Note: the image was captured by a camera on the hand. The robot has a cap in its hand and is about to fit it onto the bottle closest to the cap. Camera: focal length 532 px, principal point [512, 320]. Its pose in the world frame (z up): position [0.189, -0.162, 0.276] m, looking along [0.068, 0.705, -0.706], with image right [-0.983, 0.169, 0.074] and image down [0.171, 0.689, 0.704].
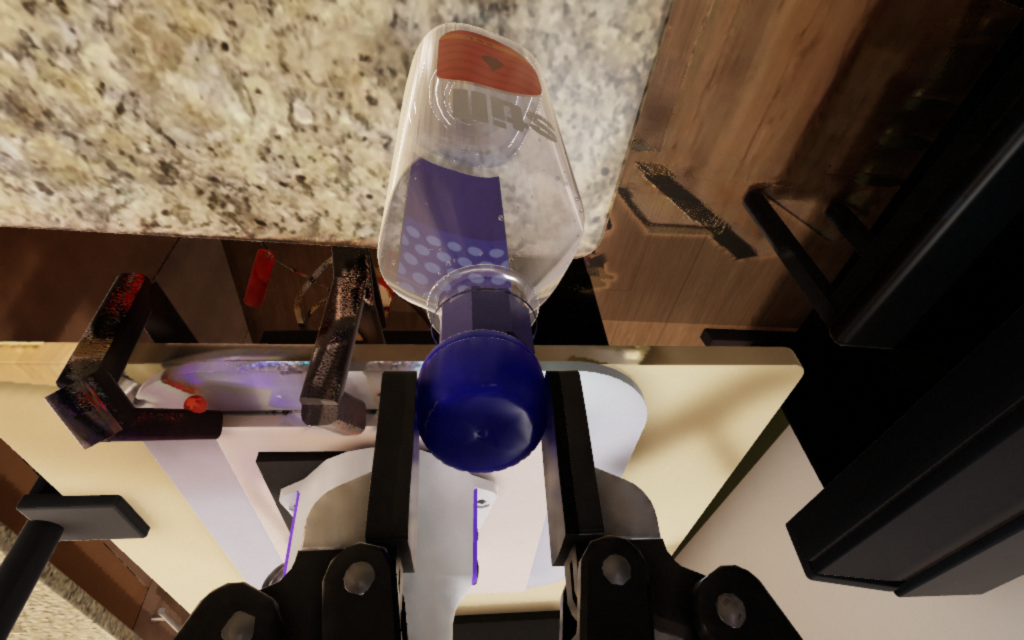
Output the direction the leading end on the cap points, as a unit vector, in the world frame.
[0.06, 0.24, -0.97]
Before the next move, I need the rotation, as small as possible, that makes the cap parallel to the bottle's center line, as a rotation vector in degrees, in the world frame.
[-14, 3, 0]
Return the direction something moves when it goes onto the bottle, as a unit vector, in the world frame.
[0.00, 0.00, -1.00]
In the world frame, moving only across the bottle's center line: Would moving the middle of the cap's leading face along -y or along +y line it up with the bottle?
+y
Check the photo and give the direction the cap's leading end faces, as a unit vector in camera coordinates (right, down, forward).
[-0.09, -0.51, 0.86]
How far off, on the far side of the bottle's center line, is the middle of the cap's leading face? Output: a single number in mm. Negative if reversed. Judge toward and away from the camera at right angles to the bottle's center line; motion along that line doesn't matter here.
-2
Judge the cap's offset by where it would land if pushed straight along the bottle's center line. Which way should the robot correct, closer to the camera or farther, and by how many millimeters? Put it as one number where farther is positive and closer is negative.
+2 mm
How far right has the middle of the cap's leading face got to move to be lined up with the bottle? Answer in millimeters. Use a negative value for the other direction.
2
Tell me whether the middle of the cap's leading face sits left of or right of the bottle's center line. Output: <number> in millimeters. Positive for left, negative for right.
2
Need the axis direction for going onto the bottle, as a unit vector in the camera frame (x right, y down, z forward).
[-0.07, -0.70, 0.71]
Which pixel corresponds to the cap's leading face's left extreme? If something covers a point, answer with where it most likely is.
[419, 382]
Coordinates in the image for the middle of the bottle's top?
[486, 362]
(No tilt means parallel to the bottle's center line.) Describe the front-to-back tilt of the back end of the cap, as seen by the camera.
Leaning toward the camera
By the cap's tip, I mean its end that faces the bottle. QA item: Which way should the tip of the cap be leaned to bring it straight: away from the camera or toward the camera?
The tip should be leaned 14° toward the camera.
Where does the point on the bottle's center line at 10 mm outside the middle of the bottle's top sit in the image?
[487, 392]
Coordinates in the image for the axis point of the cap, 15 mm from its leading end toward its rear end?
[482, 417]
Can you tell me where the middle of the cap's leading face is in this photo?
[480, 378]
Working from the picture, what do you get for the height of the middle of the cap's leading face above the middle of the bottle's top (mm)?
7
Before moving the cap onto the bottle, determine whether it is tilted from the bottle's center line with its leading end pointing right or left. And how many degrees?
1° left
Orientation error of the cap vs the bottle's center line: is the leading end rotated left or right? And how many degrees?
1° left
